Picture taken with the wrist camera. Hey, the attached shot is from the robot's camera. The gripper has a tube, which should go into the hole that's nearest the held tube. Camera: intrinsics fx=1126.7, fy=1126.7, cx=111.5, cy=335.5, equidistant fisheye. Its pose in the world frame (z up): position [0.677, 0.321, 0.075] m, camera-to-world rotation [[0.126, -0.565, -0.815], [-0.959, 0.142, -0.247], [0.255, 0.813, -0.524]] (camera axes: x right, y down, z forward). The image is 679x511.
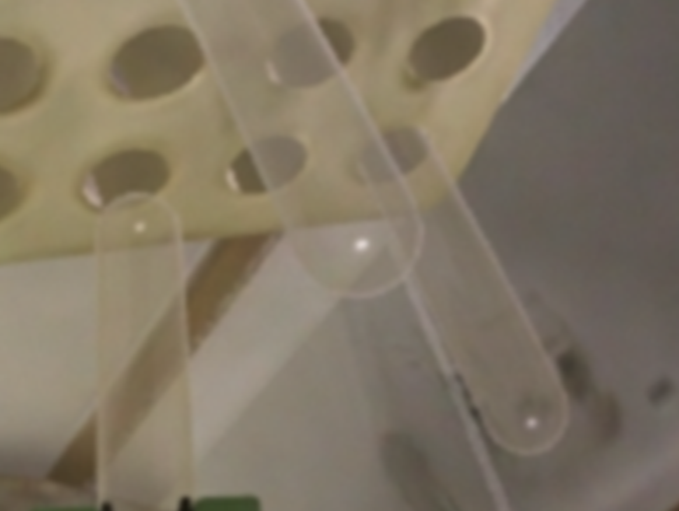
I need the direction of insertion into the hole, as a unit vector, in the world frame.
[0.00, 0.00, -1.00]

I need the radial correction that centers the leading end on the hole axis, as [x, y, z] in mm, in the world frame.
[0.2, 0.4, 0.0]

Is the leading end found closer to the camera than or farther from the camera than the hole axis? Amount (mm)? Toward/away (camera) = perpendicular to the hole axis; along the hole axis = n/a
farther, 0.3 mm

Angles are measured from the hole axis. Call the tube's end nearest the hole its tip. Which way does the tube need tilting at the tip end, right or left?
Left
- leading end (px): [137, 201]
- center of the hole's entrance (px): [127, 179]
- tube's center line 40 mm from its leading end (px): [146, 473]
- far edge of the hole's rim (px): [136, 205]
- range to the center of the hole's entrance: 15.5 cm
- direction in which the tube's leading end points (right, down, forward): [-0.01, -0.85, 0.52]
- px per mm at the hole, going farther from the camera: 4.6
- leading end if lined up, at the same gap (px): [134, 201]
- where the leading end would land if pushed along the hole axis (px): [129, 180]
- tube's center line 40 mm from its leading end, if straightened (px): [228, 459]
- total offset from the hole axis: 0.4 mm
